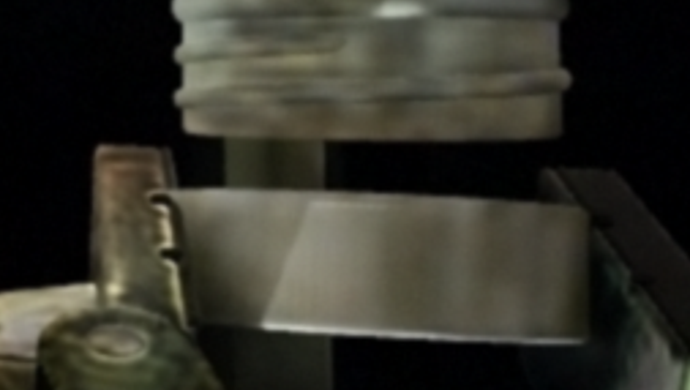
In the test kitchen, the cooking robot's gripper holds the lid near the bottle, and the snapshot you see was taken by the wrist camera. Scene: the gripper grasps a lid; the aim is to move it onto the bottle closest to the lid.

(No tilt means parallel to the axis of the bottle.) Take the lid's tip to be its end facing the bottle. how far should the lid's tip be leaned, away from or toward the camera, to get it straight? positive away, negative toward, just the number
-6°

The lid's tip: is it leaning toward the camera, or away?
away

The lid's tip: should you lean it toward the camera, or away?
toward
